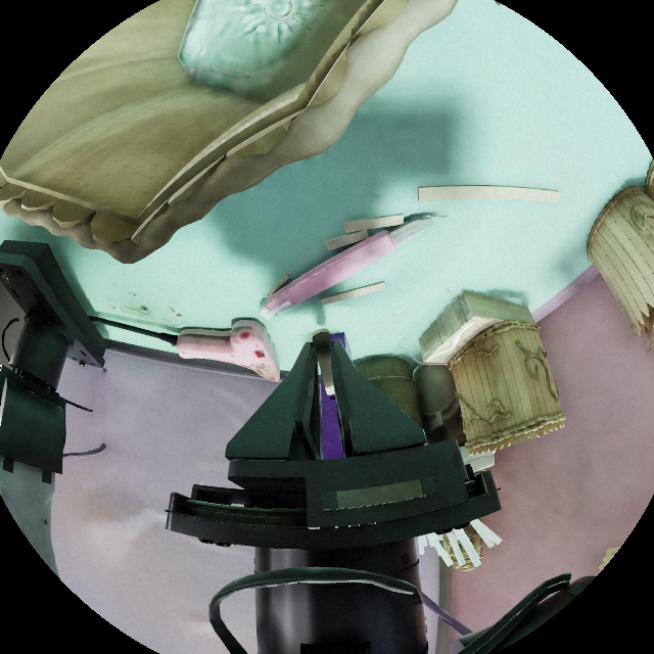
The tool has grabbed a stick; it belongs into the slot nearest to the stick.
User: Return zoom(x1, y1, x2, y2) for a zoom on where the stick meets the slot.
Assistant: zoom(290, 330, 400, 440)
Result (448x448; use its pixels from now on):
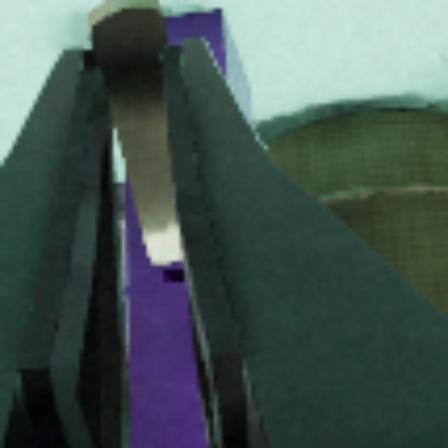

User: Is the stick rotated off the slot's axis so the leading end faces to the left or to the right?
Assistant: left

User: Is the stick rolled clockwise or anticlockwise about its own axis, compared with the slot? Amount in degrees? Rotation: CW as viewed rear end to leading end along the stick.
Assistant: 13° anticlockwise

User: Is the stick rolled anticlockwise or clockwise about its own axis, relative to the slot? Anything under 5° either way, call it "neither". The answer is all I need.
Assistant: anticlockwise
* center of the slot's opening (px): (186, 274)
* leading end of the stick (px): (172, 257)
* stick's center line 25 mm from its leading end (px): (165, 223)
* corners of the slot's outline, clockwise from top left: (163, 269), (209, 265), (210, 278), (163, 283)
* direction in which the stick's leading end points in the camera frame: [0.07, 0.51, 0.86]
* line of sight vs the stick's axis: 16°
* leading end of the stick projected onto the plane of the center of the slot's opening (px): (185, 273)
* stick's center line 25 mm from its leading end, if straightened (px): (145, 222)
